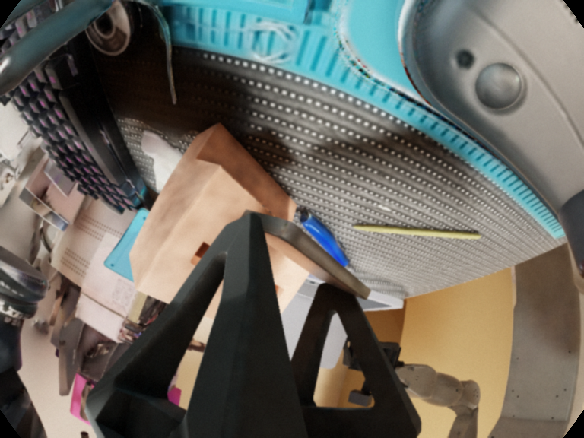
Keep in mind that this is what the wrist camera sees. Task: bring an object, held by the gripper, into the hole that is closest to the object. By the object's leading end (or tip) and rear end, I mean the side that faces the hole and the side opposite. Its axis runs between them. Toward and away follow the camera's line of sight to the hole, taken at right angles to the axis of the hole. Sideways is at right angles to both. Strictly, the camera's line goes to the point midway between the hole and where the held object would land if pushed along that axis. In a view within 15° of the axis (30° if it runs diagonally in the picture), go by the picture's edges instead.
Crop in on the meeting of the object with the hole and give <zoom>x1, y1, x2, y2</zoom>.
<zoom>130, 80, 370, 320</zoom>
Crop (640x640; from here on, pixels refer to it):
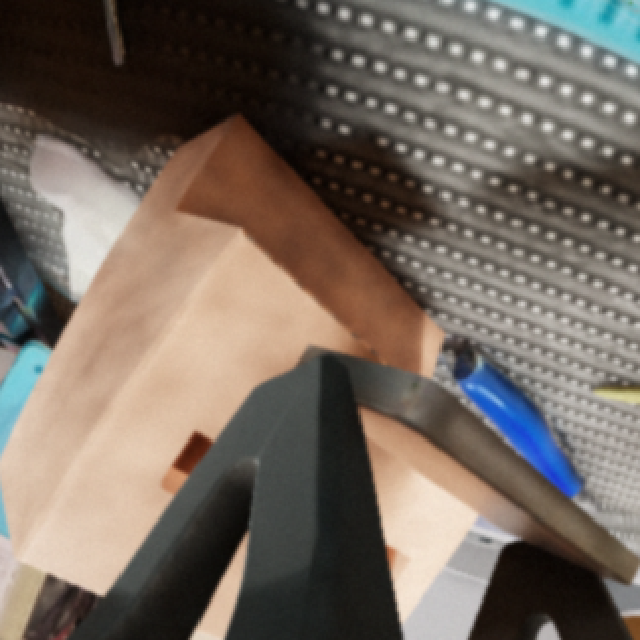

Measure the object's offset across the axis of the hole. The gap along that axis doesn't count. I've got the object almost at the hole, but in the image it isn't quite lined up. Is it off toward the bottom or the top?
top

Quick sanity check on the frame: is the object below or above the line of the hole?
Above

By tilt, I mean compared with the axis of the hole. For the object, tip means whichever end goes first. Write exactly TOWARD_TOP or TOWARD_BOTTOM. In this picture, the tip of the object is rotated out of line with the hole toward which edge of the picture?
TOWARD_BOTTOM

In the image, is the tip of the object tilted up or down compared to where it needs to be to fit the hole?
down

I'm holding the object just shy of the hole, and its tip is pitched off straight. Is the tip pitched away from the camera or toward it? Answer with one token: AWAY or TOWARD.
AWAY
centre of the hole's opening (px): (304, 530)
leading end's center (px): (415, 455)
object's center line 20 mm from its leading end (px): (506, 491)
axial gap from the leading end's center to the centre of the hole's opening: 17.8 mm
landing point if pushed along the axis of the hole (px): (353, 416)
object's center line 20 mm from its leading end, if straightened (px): (506, 510)
